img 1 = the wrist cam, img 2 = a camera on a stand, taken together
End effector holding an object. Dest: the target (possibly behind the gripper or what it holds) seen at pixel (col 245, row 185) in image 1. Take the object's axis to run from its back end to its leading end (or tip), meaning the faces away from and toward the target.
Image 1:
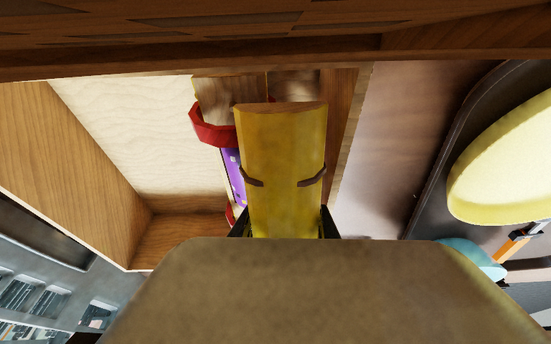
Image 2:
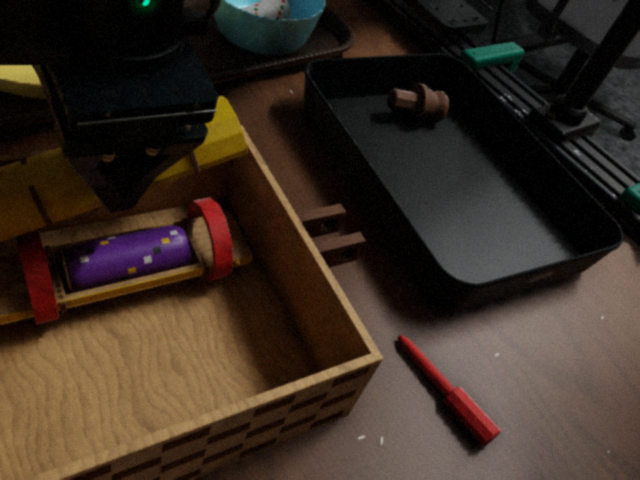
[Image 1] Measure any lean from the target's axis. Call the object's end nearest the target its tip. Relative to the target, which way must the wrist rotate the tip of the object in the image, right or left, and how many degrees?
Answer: Left, 6 degrees
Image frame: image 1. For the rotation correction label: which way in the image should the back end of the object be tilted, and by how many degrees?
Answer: Right, 6°
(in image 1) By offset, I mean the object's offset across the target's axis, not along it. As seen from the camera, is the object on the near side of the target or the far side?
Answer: near
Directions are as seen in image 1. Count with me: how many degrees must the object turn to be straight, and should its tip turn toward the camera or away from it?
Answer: 14 degrees, toward the camera.
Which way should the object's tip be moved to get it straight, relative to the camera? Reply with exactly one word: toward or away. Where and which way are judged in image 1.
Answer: toward
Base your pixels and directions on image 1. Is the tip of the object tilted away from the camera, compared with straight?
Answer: Yes
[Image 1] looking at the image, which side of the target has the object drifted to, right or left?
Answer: right
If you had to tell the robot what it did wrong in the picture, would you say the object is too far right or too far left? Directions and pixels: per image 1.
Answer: I'd say it's too far right.
